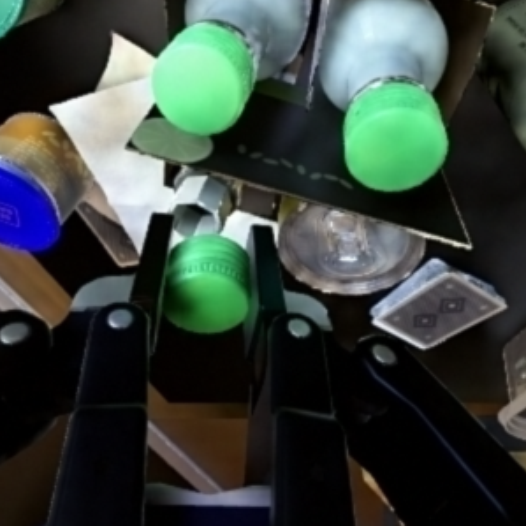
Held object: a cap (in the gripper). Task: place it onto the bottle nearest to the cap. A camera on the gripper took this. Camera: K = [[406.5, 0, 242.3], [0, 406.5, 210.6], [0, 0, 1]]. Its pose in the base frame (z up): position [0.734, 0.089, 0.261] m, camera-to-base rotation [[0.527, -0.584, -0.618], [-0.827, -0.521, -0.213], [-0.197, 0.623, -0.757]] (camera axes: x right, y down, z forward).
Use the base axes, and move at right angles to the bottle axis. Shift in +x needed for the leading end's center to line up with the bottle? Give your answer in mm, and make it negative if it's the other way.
-4.8

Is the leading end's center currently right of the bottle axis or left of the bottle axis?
right

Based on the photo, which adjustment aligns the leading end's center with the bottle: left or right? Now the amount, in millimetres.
9.4 mm left

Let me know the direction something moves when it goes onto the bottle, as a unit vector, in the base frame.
[0.00, 0.00, -1.00]

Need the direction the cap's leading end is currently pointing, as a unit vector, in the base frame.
[-0.16, 0.17, -0.97]

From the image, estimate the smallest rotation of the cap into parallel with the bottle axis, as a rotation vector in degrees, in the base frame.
[-10, -9, 0]

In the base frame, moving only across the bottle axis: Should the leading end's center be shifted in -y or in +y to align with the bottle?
+y

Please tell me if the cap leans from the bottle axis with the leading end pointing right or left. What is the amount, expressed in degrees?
12° left

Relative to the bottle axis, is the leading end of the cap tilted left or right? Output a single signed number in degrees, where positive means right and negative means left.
-12

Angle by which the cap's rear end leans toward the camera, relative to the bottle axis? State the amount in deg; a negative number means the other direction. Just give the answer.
7
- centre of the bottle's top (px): (193, 222)
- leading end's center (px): (208, 262)
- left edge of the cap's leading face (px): (167, 253)
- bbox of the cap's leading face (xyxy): [166, 231, 250, 291]
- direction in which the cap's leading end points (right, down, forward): [-0.03, -0.60, 0.80]
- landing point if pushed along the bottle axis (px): (221, 227)
